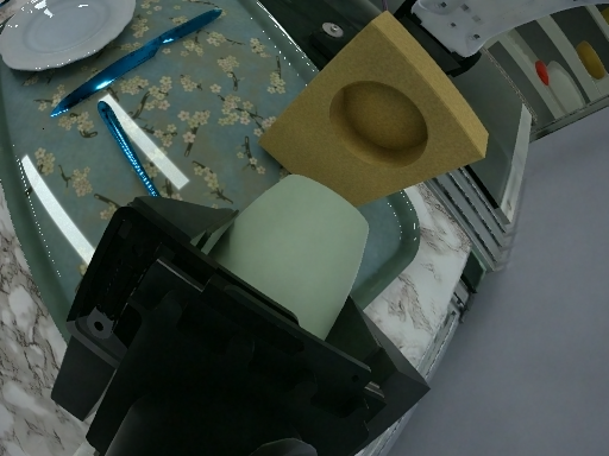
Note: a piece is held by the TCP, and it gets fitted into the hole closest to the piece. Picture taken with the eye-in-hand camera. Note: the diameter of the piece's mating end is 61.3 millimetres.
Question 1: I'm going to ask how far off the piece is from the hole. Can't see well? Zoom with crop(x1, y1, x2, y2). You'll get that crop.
crop(140, 0, 520, 380)
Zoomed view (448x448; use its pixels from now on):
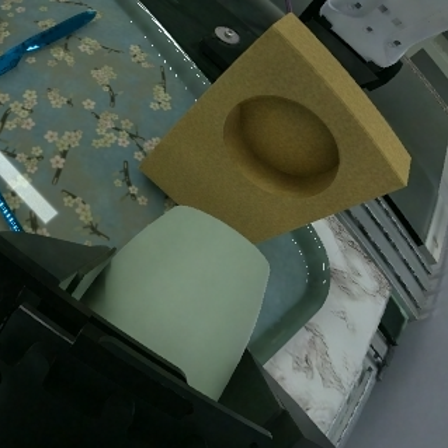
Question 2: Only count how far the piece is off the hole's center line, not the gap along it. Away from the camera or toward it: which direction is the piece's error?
Away from the camera.
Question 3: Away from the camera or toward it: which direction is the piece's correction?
Toward the camera.
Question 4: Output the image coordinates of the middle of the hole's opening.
(278, 150)
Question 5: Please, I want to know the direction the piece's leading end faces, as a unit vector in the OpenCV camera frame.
[0.55, -0.82, 0.14]
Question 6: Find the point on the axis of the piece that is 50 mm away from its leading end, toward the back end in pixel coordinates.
(155, 337)
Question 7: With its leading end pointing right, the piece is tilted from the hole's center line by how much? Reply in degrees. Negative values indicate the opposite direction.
1
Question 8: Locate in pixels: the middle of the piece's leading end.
(221, 239)
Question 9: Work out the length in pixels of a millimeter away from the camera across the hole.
1.5
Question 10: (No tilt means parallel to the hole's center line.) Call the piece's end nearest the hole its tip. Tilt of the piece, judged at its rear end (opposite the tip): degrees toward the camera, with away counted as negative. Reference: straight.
-19°
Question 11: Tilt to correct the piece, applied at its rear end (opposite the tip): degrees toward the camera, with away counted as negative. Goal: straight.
19°
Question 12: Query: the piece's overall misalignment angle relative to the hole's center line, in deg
19°
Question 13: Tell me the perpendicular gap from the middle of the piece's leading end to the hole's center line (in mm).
9.8 mm
